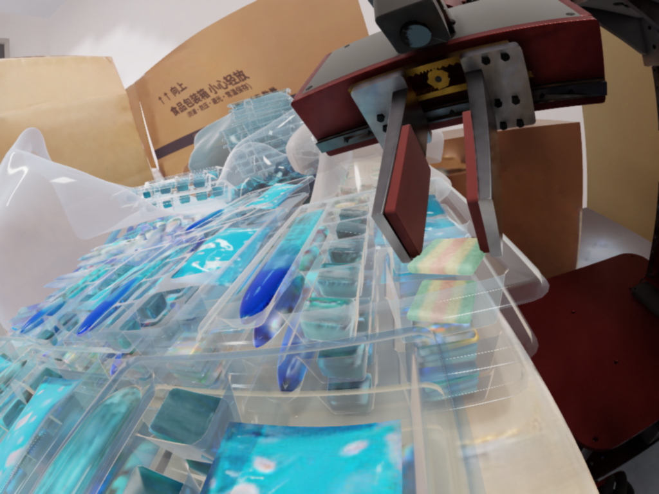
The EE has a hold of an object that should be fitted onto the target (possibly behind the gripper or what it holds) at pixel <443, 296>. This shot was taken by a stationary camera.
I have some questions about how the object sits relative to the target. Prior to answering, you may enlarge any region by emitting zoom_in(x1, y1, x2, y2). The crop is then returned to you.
zoom_in(360, 200, 540, 380)
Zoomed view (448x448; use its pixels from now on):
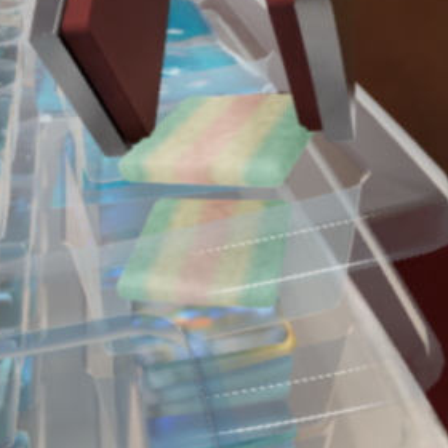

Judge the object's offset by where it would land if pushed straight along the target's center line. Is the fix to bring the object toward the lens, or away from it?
Away from the lens, 1.0 mm.

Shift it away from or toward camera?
Away

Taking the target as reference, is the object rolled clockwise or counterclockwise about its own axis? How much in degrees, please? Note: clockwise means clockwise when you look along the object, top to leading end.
clockwise, 12°

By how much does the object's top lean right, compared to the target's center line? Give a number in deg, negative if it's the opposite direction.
-3

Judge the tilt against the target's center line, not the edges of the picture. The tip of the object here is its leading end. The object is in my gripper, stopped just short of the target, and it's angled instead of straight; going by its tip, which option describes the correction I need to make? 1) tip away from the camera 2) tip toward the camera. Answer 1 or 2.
1

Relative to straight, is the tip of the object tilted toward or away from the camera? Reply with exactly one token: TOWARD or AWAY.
TOWARD

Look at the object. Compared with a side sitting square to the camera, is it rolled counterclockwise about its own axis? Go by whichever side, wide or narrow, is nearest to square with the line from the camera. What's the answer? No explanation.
no

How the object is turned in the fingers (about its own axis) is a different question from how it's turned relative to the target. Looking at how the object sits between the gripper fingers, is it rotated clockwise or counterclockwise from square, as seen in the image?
Clockwise

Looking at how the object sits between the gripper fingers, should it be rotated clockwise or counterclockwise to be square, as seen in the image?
Counterclockwise

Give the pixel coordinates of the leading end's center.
[229, 146]

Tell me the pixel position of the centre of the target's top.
[209, 239]

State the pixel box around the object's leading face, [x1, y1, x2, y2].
[119, 112, 328, 190]

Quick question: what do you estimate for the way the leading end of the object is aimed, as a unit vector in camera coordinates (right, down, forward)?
[0.28, 0.92, 0.26]

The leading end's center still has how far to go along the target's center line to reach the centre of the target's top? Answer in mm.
14.2 mm

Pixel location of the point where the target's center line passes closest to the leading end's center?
[200, 146]

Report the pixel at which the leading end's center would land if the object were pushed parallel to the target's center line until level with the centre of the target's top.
[236, 241]

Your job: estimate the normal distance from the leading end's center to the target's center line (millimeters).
3.9 mm
